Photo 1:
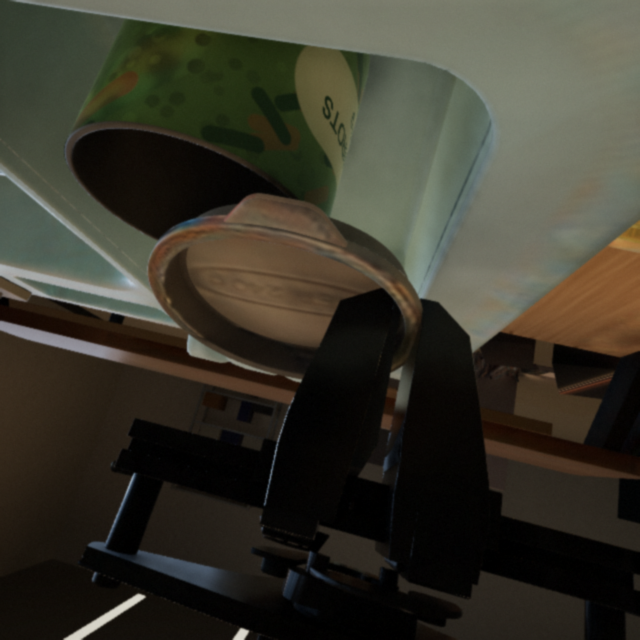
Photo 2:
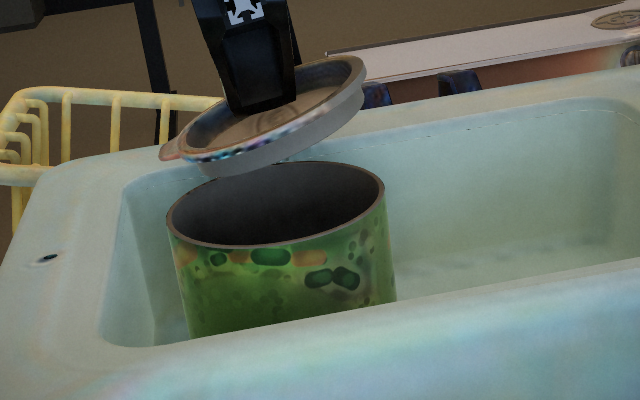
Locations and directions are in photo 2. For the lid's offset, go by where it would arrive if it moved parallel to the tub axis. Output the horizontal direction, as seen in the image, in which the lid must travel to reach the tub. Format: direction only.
left

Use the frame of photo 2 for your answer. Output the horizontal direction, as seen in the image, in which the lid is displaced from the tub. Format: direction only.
right

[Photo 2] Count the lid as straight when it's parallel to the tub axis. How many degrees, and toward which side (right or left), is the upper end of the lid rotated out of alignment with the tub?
15° to the left

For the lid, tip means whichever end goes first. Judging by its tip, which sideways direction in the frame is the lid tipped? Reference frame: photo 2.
Right

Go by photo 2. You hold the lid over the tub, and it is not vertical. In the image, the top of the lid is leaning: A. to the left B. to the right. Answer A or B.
A

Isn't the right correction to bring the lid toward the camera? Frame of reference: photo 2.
Yes

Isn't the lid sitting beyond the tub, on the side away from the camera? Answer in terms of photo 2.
Yes
